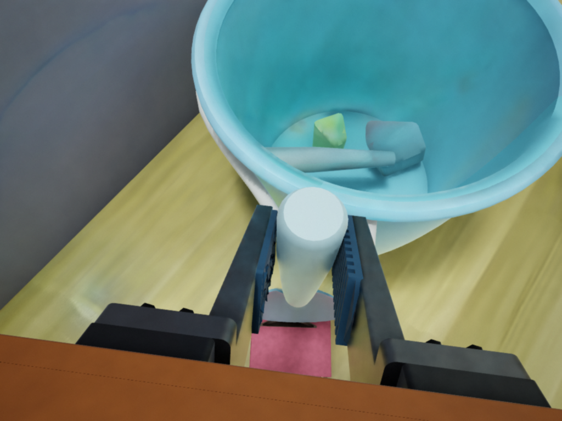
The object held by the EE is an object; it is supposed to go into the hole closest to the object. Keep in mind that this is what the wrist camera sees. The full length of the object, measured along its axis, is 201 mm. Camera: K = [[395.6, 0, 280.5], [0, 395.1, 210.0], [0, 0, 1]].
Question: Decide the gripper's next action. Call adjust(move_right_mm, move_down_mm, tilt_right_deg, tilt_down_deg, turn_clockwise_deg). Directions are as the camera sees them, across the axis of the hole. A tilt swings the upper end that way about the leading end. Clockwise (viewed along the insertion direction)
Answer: adjust(-2.2, -0.3, -1, 5, 0)
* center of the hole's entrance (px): (288, 322)
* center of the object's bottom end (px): (291, 321)
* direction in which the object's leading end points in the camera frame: [-0.01, 0.45, 0.90]
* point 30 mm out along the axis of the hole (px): (288, 317)

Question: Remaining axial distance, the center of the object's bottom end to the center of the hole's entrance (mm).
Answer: Unclear when looking along the axis: about 0 to 29 mm. A look from the side would settle it.
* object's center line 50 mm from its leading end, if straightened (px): (292, 312)
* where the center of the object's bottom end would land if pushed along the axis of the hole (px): (290, 322)
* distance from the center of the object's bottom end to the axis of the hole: 2.2 mm
